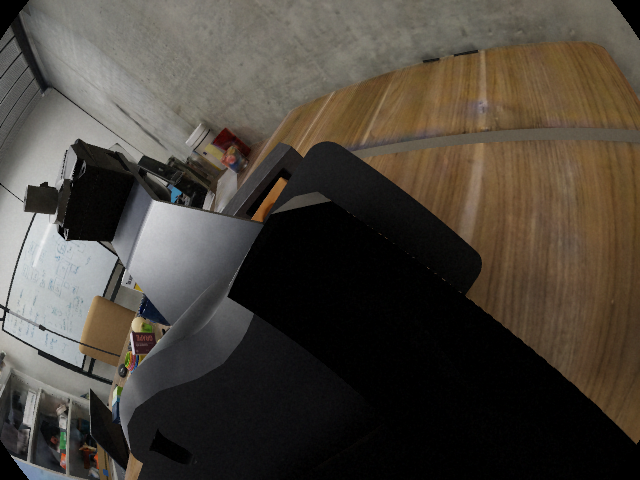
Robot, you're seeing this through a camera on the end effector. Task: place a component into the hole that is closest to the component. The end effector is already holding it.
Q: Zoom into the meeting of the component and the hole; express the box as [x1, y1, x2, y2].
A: [220, 150, 340, 270]
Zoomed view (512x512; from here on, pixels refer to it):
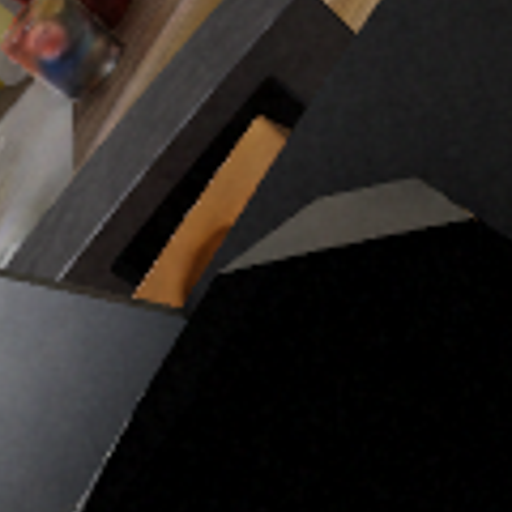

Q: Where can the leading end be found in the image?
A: (245, 234)

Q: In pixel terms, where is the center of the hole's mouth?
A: (247, 212)

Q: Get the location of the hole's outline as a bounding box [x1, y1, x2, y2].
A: [107, 65, 379, 349]

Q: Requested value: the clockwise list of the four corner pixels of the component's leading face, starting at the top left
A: (262, 105), (363, 171), (232, 352), (126, 301)

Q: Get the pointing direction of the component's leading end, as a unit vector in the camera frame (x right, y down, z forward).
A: [-0.44, -0.52, 0.73]

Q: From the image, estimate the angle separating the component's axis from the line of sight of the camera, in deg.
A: 31

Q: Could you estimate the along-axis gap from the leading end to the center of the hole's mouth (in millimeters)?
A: 6.7

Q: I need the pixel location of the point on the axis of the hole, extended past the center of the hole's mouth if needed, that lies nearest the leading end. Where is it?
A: (257, 221)

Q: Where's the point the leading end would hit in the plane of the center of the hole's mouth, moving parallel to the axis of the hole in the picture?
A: (235, 225)

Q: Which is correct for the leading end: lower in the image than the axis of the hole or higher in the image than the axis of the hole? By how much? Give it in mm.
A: 2.6 mm lower

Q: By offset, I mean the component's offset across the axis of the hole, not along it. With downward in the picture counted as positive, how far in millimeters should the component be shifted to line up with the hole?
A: -2.6 mm

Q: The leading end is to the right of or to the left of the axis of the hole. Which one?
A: left

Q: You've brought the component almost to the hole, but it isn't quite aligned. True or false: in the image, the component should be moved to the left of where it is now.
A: False

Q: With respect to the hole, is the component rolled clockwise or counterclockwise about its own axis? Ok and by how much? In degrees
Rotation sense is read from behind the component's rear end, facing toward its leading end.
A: 8 degrees counterclockwise

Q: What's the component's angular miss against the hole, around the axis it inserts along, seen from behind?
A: 8 degrees counterclockwise

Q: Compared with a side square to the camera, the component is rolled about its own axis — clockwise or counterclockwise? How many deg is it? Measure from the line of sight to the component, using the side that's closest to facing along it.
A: 21 degrees counterclockwise

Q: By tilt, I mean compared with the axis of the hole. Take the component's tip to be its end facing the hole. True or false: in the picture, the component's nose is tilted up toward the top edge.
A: True
